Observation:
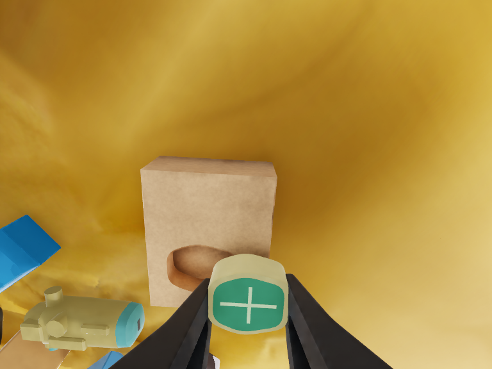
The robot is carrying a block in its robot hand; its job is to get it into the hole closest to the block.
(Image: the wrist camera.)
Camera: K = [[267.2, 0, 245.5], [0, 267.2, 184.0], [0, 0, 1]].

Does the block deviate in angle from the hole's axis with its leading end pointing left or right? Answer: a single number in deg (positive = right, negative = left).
1
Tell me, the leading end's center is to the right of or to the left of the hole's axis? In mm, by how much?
20.4 mm right
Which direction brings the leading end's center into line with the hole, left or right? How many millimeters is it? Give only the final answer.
20.4 mm left
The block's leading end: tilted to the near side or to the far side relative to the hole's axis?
far side
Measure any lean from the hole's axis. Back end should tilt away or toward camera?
away
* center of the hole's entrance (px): (201, 269)
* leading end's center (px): (248, 281)
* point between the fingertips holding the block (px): (248, 287)
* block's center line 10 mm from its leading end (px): (248, 295)
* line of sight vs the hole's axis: 38 deg
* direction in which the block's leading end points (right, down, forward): [0.01, -0.15, 0.99]
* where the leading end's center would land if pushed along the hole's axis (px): (248, 270)
